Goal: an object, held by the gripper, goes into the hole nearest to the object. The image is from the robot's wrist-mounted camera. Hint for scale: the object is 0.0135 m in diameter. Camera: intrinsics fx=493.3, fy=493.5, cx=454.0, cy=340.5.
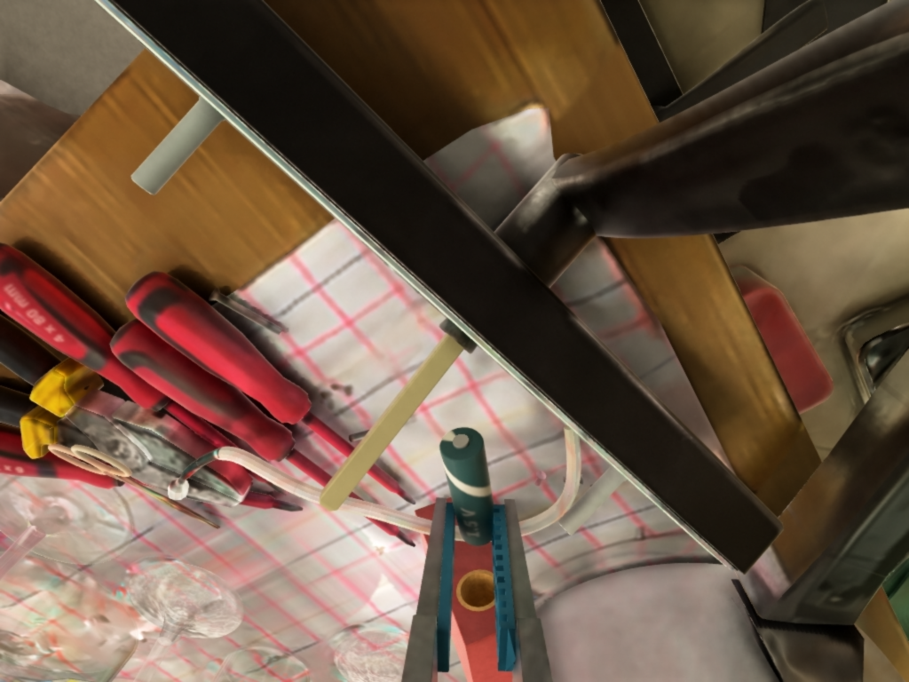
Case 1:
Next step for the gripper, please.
Swing the object's tail end 10° farther from the camera, pivoting on its leading end. Shift the object 3.8 mm left and 2.9 mm farther from the camera. Then slide it straight in.
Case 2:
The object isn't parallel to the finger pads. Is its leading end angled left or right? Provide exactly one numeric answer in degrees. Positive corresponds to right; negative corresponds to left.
+8
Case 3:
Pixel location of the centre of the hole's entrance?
(479,589)
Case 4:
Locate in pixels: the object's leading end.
(478,529)
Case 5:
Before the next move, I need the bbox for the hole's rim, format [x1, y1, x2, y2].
[460, 573, 497, 607]
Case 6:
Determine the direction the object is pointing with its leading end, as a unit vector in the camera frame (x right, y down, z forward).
[0.14, 0.79, 0.60]
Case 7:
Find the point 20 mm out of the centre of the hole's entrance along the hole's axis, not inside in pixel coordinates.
(472,554)
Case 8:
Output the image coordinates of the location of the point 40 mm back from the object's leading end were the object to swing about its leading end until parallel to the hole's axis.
(463,440)
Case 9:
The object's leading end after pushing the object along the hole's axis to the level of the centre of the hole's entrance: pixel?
(489,594)
